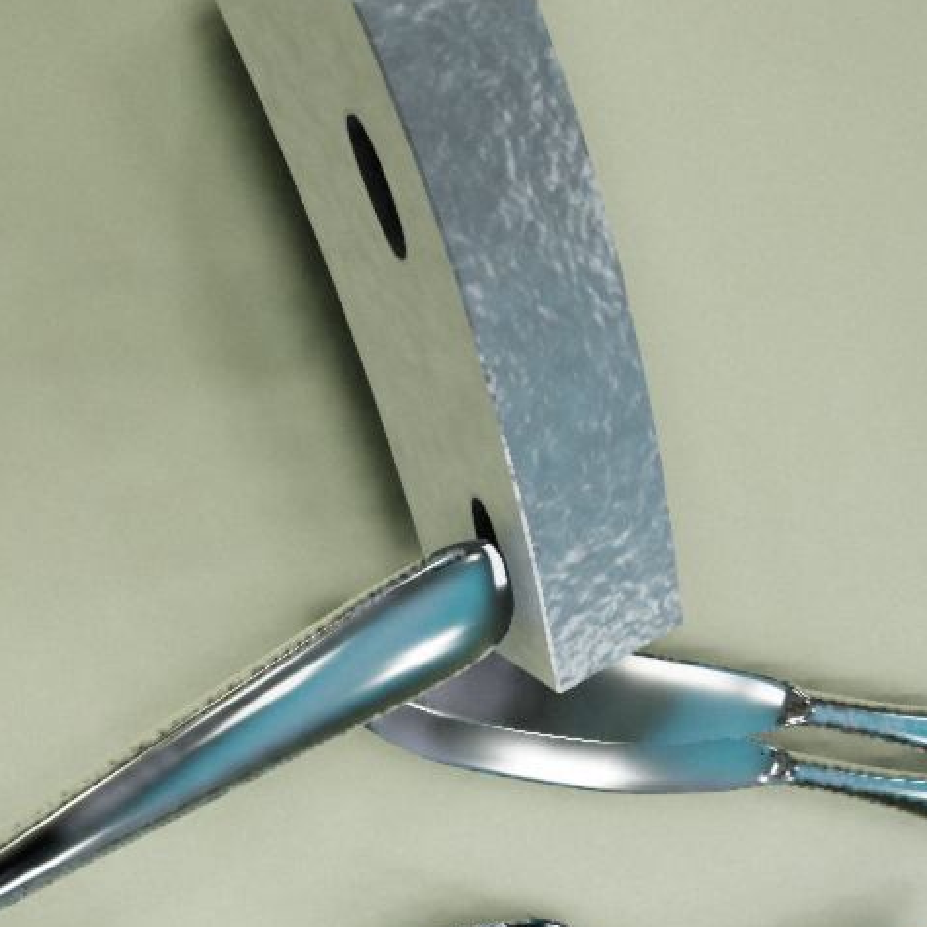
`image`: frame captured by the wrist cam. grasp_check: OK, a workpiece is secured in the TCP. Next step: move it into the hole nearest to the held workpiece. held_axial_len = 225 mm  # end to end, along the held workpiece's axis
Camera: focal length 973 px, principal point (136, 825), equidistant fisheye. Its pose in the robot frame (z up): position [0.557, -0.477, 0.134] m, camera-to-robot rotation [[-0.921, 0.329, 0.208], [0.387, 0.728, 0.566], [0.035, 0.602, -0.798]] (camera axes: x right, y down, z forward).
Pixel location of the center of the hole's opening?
(491, 559)

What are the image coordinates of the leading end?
(507, 580)

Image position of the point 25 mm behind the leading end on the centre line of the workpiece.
(366, 660)

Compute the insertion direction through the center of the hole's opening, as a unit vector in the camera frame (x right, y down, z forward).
[0.88, -0.47, 0.00]

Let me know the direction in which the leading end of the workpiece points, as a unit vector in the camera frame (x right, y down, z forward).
[0.86, -0.50, 0.09]

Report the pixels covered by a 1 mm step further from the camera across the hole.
3.0

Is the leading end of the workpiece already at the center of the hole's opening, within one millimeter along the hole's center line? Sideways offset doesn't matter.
Yes

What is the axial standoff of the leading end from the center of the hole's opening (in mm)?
0.1

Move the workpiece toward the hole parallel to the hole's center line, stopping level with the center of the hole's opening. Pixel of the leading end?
(508, 580)

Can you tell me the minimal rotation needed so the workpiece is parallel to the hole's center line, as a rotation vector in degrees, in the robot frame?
[0, 6, 1]

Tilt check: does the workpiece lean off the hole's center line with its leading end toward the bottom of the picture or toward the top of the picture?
Up

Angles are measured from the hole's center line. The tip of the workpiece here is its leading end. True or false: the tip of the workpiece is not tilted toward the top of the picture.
False

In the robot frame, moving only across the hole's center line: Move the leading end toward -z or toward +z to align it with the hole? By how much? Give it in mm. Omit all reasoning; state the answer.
3.3 mm -z

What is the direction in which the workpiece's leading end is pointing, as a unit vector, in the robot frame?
[-0.94, 0.02, -0.34]
